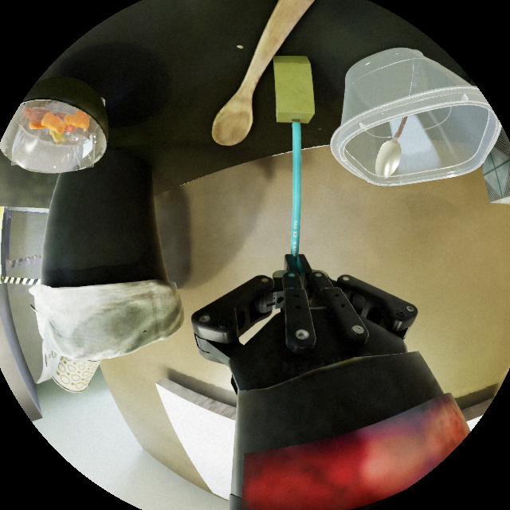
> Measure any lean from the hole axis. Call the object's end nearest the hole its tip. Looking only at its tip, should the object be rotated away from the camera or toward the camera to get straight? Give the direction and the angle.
Toward the camera, 9°

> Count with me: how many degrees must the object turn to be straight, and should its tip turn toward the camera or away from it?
9 degrees, toward the camera.
